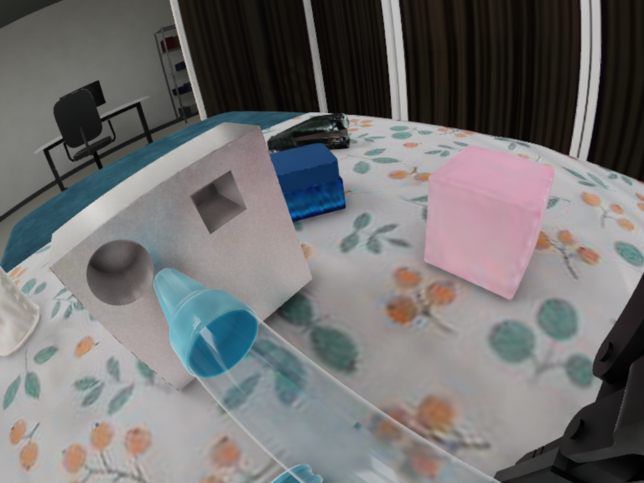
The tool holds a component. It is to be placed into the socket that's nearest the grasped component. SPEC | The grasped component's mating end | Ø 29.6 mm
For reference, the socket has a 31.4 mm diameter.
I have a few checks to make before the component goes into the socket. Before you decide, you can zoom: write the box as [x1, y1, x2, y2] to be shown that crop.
[60, 173, 370, 483]
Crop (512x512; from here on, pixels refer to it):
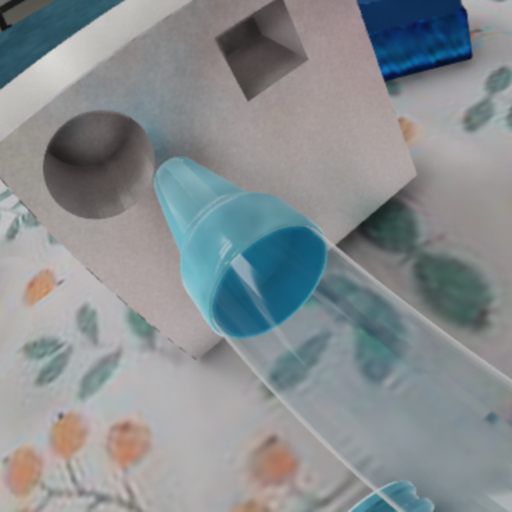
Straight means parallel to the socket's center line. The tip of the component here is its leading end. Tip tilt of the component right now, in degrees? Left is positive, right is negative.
+5°
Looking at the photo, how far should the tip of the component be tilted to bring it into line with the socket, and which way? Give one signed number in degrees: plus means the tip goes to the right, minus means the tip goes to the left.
5°
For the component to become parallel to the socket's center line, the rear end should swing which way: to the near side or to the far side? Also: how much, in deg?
near side, 7°
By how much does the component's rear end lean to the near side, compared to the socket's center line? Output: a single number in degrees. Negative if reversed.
-7
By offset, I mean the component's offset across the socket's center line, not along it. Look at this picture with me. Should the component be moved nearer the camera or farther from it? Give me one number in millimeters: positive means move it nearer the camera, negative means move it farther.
+8 mm
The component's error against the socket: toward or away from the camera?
Away
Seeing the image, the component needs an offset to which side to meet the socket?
The left
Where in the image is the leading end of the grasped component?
[173, 175]
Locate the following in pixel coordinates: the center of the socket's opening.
[99, 167]
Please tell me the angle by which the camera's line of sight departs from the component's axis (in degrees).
41°
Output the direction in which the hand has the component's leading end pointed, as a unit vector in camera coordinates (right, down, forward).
[-0.75, -0.41, 0.51]
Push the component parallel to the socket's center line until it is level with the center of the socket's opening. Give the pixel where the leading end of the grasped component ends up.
[164, 162]
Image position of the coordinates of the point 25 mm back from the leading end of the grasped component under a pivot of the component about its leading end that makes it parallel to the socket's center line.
[207, 225]
